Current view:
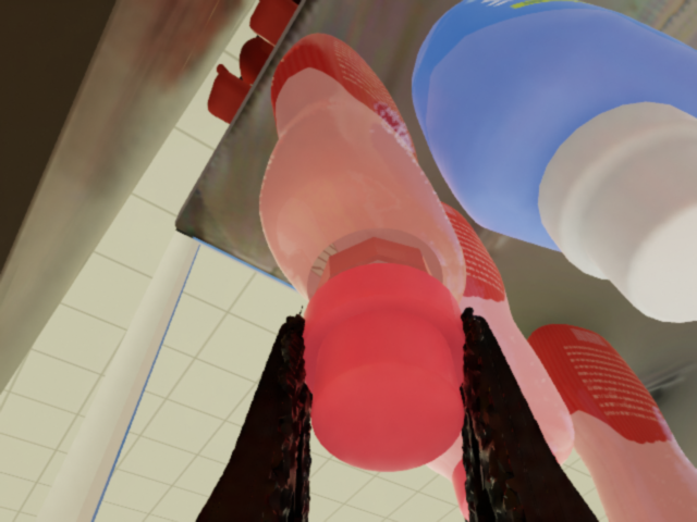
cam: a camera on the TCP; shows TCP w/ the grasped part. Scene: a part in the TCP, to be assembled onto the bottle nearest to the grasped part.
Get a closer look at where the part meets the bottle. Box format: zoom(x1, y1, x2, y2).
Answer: zoom(200, 180, 510, 490)
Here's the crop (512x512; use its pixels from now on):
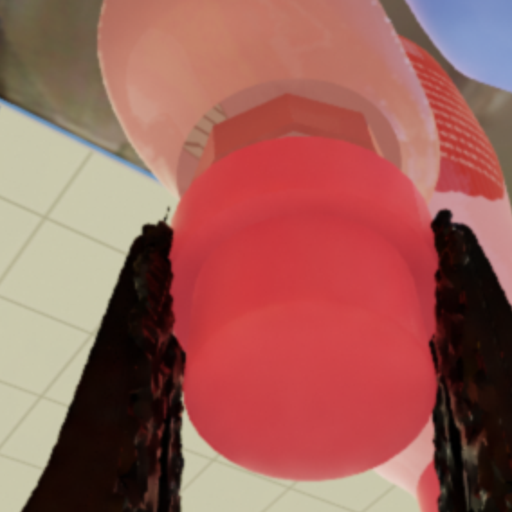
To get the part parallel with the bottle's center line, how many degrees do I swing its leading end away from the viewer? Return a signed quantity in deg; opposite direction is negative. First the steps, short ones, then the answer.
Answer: If it were straight, the part would be seen about 42° from end-on
It's seen about 37° from end-on
Its back end leans 42 - 37 = 5° toward the viewer, so its leading end points away from the viewer
=> -5
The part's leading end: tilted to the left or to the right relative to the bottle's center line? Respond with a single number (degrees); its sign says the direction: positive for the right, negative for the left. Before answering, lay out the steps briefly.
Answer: Leading end at (300, 252)
20 mm back along its center line: (307, 356)
If it were straight, that would be at (321, 366)
The difference has a component of 12.4 px to the left
At about 8.6 px/mm, that's 12.4 / 8.6 = 1.4 mm
Its back end leans asin(1.4 / 20) = 4° that way, so its leading end points to the right
=> 4
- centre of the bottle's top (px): (295, 210)
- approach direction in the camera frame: [-0.07, -0.55, 0.83]
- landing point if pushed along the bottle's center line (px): (293, 211)
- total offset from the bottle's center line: 0.3 mm
